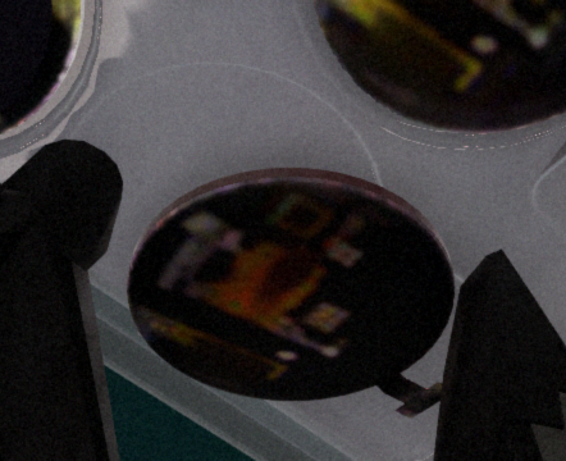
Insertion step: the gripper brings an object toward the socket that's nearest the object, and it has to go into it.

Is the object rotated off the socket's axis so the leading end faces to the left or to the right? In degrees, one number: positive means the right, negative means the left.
-1
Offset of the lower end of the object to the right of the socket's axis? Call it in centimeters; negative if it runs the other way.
1.1
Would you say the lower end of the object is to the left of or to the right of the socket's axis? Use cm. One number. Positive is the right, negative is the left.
1.1
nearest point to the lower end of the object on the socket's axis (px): (214, 251)
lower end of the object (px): (290, 292)
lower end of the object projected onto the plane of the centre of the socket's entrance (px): (291, 266)
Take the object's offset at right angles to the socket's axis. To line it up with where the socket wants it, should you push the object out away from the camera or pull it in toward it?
Pull in
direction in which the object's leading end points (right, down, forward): [0.01, -0.68, 0.74]
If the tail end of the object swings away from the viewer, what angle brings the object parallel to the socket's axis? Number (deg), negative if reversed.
-11
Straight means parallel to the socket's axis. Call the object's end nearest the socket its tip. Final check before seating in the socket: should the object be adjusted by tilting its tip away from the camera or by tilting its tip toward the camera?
It should be adjusted by tilting its tip 11° away from the camera.
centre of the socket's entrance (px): (219, 227)
